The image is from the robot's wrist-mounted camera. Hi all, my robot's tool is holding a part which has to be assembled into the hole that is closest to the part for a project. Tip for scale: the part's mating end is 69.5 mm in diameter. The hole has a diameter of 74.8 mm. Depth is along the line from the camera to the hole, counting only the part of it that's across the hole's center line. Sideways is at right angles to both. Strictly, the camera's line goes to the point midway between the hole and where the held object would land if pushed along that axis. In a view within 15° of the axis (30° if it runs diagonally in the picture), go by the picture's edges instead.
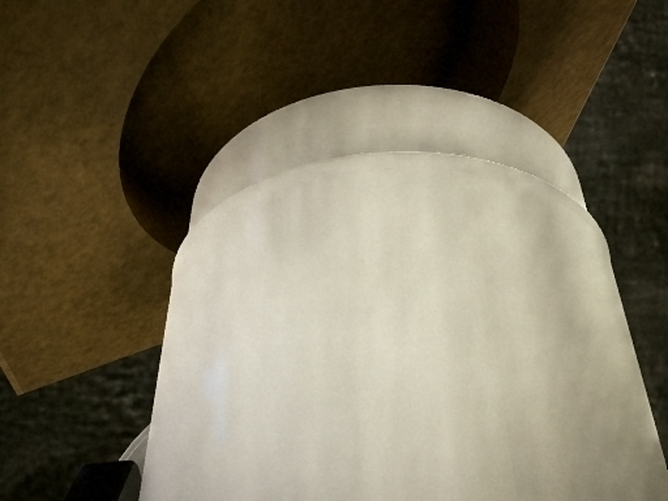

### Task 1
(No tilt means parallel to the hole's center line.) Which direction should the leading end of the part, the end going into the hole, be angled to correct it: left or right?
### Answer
left
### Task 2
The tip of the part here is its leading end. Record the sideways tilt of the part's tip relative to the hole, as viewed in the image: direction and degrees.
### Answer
Right, 24°
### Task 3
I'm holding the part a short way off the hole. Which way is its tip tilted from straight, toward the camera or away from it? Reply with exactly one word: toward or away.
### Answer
away
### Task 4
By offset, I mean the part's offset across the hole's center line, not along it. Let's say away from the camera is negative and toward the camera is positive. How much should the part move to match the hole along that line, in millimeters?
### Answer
+11 mm
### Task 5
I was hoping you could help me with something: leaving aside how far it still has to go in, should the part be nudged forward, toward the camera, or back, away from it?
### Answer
forward
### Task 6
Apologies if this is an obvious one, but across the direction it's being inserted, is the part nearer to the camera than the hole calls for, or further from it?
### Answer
further
